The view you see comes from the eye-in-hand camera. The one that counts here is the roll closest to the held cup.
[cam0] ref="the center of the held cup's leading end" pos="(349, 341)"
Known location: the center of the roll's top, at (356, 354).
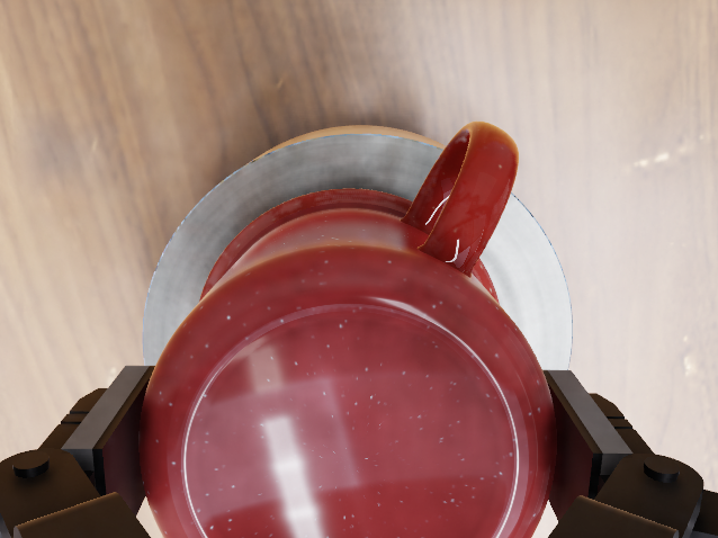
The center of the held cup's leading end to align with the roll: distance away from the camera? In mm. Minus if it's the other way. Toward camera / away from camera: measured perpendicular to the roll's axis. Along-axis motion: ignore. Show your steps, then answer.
Leading end at (349, 341), roll at (356, 354)
Gap along the axis ≈ 16.1 mm
Pushed straight on, it lands at (350, 323)
Its miss has a component of 30.7 px toward the camera
Scale that way ≈ 2.91 px/mm
Offset = 30.7 / 2.91 = 10.5 mm
So: 10.5
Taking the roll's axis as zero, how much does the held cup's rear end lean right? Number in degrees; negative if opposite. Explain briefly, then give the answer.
Leading end at (349, 341)
50 mm back along its center line: (348, 405)
If it were straight, that would be at (344, 421)
The difference has a component of 3.6 px right
At about 4.41 px/mm, that's 3.6 / 4.41 = 0.8 mm
Its rear end leans asin(0.8 / 50) = 1° that way, so its leading end points left
So: 1
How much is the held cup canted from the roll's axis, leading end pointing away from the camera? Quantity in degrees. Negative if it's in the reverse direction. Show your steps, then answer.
If it were straight, the held cup would be seen about 21° from end-on
It's seen about 17° from end-on
Its rear end leans 21 - 17 = 4° toward the camera, so its leading end points away from the camera
So: 4
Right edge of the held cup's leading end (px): (501, 347)
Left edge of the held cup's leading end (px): (195, 336)
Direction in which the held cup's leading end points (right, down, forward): [-0.01, -0.18, 0.98]
